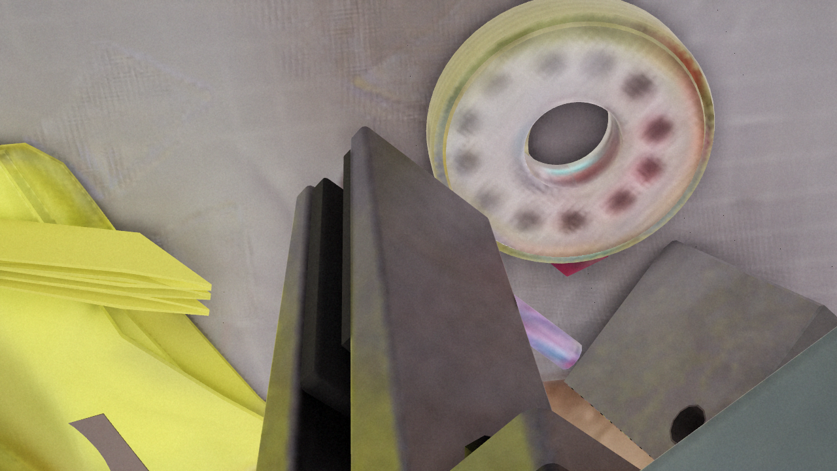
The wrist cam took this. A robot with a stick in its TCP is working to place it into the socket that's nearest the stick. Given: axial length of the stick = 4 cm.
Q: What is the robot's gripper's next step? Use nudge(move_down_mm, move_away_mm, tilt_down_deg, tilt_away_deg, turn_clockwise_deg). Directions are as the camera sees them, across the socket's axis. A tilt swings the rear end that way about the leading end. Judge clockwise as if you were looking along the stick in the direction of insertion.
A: nudge(-2.6, -4.2, 0, -1, 0)
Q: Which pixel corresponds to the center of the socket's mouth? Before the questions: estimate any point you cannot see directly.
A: (687, 425)
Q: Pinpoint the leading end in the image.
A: (571, 356)
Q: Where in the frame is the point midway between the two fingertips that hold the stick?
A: (394, 210)
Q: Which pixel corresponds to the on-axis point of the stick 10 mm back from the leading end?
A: (534, 329)
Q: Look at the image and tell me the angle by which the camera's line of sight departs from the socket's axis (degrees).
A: 48°
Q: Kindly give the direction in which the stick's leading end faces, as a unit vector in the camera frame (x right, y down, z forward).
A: [0.75, 0.55, 0.37]
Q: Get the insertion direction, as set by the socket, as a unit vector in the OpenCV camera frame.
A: [0.74, 0.55, 0.39]
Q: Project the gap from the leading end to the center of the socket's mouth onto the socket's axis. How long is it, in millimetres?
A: 29.0 mm
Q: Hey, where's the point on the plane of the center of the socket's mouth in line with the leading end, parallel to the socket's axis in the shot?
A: (668, 427)
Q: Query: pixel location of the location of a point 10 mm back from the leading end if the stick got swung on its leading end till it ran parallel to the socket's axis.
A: (535, 329)
